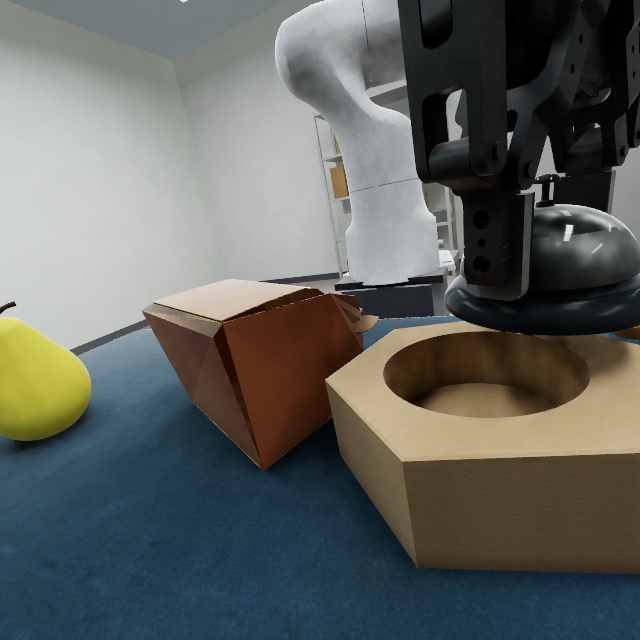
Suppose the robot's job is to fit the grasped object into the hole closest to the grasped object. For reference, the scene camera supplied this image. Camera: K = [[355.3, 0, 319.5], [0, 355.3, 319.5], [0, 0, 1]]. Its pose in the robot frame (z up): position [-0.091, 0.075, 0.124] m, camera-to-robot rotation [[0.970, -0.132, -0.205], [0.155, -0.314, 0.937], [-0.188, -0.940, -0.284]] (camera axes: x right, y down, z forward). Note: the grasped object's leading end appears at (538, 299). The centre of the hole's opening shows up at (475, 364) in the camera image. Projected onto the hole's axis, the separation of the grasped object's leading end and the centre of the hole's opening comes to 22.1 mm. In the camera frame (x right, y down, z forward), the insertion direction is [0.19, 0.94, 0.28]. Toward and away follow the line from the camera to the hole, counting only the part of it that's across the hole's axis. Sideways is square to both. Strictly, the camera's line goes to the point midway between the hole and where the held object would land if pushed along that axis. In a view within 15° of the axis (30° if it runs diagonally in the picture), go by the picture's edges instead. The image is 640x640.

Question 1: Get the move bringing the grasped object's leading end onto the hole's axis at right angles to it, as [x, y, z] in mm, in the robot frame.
[-32.2, -14.9, 0.0]
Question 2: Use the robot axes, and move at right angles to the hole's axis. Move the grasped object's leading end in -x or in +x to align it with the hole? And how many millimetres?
-x, 32.2 mm
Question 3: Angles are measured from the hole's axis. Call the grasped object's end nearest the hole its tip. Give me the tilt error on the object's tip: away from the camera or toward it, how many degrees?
Away from the camera, 1.9°
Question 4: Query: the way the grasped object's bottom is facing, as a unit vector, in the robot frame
[-0.05, 0.05, -1.00]
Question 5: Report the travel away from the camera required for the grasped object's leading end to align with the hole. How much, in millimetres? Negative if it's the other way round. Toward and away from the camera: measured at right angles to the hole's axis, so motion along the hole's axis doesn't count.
-23.5
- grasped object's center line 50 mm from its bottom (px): (546, 183)
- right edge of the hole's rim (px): (589, 367)
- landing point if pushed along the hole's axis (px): (539, 344)
